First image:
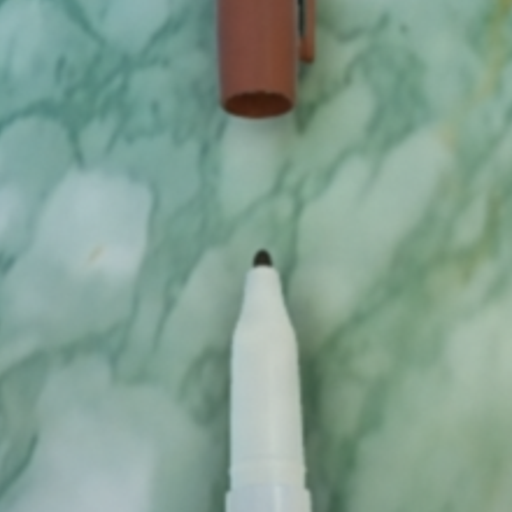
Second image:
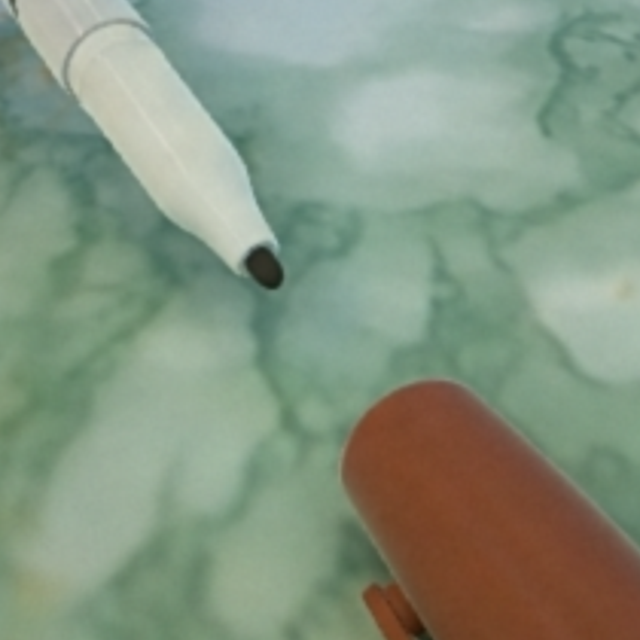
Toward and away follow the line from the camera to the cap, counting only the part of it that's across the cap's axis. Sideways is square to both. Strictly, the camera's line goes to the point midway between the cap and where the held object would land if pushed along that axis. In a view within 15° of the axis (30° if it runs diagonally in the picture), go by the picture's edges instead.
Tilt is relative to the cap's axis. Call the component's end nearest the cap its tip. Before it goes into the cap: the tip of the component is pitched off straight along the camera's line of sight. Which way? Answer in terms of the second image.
Away from the lens
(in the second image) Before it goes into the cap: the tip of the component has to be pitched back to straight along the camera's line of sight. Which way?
Toward the lens
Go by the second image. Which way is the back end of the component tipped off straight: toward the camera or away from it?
The back end is tipped toward the camera.
